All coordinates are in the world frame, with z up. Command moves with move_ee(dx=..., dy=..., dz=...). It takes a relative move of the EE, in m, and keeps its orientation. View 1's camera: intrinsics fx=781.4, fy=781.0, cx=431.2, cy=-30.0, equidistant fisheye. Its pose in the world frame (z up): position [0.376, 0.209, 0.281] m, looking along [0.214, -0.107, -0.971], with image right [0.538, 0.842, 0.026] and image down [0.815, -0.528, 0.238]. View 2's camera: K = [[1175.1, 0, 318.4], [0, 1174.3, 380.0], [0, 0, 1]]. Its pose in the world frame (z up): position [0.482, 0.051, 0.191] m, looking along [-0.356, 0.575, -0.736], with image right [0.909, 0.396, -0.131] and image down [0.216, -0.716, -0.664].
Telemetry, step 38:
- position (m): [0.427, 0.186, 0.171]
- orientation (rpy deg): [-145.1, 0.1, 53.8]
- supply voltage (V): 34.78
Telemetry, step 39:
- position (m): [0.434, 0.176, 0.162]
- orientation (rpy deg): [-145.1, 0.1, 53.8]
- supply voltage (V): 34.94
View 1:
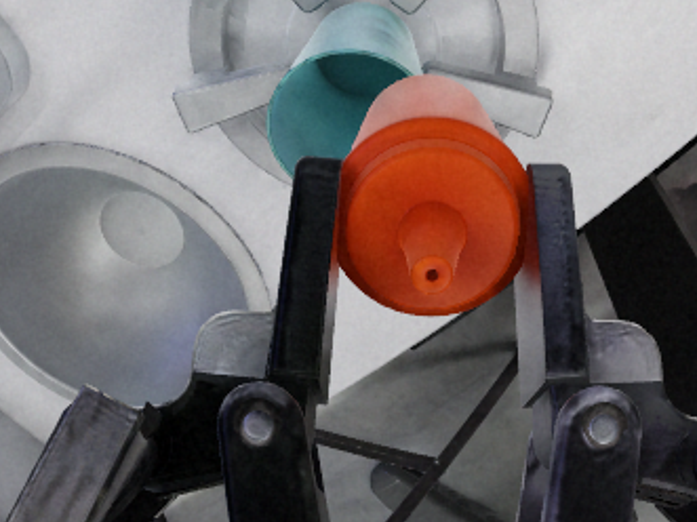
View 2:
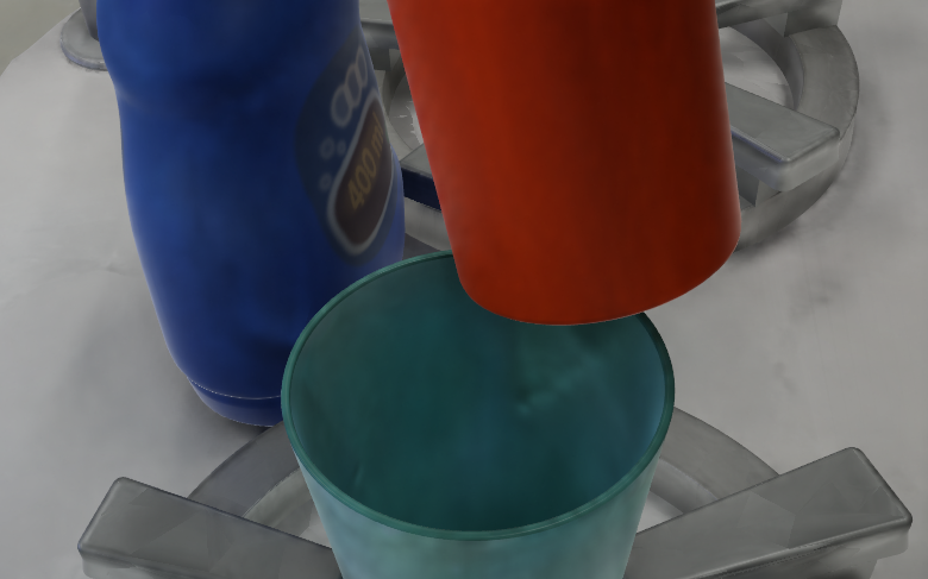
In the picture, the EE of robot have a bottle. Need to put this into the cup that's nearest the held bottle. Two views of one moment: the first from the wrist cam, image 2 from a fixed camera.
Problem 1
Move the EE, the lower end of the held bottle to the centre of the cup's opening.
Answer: move_ee(dx=-0.010, dy=-0.018, dz=-0.008)
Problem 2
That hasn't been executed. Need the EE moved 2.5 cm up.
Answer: move_ee(dx=0.000, dy=0.000, dz=0.025)
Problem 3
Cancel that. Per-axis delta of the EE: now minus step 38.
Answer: [0.007, -0.010, -0.009]
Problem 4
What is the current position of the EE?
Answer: [0.434, 0.176, 0.162]
